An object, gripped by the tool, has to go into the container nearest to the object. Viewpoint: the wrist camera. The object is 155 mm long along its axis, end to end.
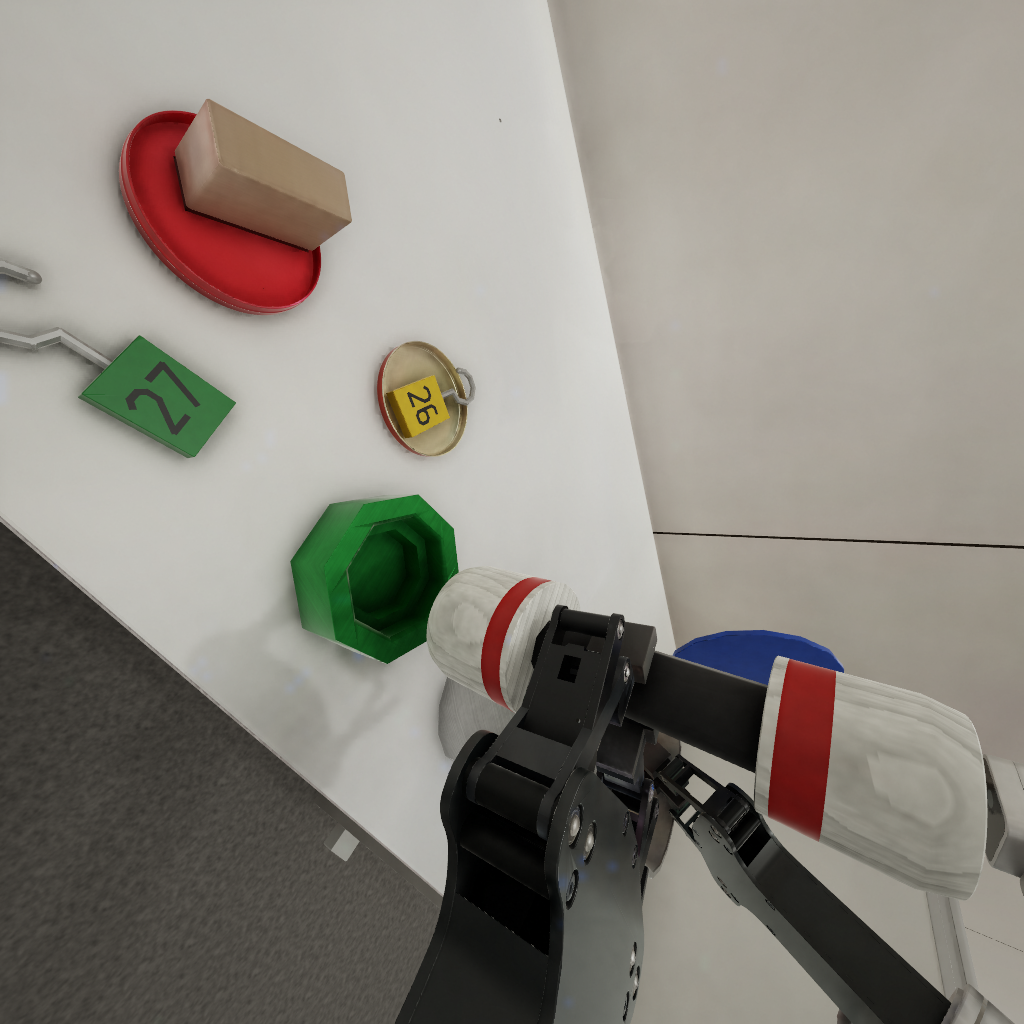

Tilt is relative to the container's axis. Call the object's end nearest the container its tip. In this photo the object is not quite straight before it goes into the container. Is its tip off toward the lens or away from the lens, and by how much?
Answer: Away from the lens, 3°

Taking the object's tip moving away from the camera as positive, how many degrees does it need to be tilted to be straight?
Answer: -3°

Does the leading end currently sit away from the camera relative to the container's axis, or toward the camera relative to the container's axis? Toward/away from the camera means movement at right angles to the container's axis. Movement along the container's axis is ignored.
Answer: Away

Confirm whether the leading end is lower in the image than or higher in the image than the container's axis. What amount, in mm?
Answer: 14 mm lower

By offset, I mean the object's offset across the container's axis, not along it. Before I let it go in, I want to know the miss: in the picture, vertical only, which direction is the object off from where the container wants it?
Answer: Down

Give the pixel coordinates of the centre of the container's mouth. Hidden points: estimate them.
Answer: (404, 575)

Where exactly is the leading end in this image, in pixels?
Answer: (467, 618)

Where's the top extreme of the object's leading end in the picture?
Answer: (482, 567)

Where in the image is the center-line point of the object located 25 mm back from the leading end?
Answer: (508, 633)

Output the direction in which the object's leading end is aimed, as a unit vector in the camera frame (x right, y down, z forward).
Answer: [-0.77, -0.09, 0.63]

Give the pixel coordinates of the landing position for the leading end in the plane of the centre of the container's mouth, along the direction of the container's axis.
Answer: (424, 608)

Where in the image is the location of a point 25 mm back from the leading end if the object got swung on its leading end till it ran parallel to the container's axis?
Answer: (511, 628)
